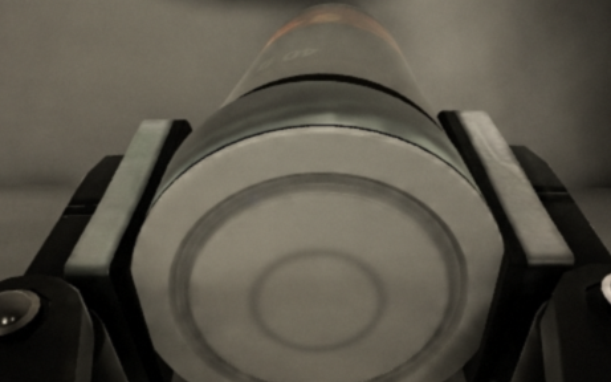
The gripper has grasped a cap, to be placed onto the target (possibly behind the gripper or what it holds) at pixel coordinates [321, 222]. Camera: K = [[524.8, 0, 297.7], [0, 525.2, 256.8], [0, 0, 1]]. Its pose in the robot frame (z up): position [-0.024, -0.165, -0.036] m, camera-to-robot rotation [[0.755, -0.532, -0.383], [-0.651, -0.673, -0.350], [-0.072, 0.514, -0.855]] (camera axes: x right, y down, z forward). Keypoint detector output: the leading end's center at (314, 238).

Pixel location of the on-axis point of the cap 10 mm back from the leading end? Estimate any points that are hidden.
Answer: (316, 288)
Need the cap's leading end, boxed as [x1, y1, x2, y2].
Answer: [156, 80, 475, 348]
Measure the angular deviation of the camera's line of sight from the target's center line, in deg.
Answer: 27°
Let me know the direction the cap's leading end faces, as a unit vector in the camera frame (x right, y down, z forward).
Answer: [0.00, -0.59, 0.80]
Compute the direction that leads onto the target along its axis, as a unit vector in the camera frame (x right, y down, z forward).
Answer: [0.07, -0.51, 0.85]
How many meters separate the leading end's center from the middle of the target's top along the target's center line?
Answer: 0.0067 m
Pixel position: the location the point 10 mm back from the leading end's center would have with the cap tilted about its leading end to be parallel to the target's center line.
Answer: (310, 281)
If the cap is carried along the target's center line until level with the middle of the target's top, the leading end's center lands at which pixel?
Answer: (316, 215)
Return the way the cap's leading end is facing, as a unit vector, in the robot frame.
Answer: [0.01, 0.12, -0.99]
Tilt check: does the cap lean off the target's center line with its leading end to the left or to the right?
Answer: left
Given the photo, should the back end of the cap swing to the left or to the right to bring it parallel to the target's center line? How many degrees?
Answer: left, 4°
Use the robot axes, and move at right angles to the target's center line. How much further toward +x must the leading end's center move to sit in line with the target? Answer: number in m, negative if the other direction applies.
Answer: -0.0002
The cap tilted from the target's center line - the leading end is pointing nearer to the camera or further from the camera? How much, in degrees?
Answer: nearer, 5°
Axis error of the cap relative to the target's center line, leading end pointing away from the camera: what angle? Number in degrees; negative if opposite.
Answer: -5
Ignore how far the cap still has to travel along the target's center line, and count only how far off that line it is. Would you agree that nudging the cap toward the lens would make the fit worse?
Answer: Yes
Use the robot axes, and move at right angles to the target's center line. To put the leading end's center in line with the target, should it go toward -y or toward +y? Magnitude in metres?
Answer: -y, 0.0012 m
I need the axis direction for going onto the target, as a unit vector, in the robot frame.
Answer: [0.00, 0.00, -1.00]
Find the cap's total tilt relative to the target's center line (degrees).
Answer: 7°
